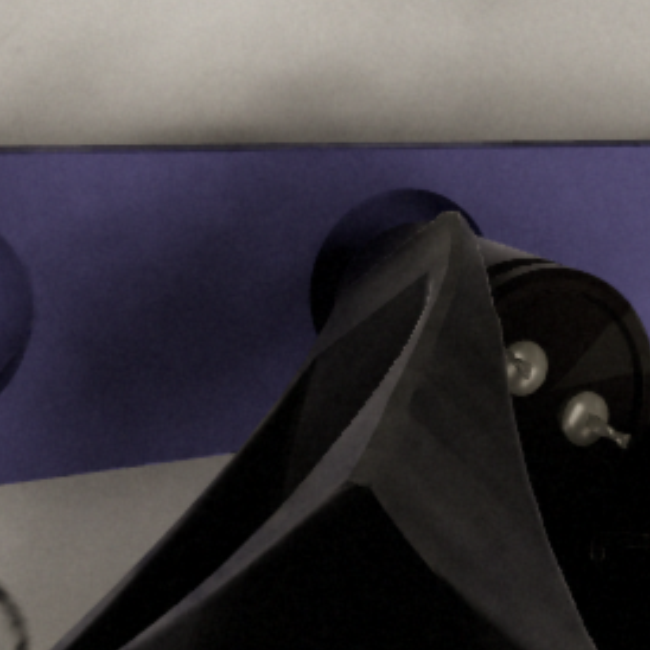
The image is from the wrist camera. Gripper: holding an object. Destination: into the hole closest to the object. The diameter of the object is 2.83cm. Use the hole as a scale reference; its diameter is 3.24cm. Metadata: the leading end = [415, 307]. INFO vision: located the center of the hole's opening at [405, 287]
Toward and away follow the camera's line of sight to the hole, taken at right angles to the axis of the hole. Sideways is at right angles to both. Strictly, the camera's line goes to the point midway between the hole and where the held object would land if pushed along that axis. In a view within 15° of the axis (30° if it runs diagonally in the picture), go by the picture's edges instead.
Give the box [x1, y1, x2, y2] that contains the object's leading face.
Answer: [331, 220, 493, 395]

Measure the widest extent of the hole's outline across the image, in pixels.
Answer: 203

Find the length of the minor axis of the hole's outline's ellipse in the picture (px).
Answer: 180

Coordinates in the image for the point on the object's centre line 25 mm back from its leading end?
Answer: [473, 343]

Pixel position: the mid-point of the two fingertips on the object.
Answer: [510, 349]

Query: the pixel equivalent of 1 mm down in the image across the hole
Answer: 6.3

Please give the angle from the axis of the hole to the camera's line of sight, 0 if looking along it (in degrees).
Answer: 23

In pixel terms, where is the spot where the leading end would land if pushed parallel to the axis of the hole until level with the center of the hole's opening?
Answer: [414, 306]

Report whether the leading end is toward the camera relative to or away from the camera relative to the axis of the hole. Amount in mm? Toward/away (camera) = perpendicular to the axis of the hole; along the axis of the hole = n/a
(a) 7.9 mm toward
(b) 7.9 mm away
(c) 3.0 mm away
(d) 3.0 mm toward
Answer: c

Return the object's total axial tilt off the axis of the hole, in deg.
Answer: 2
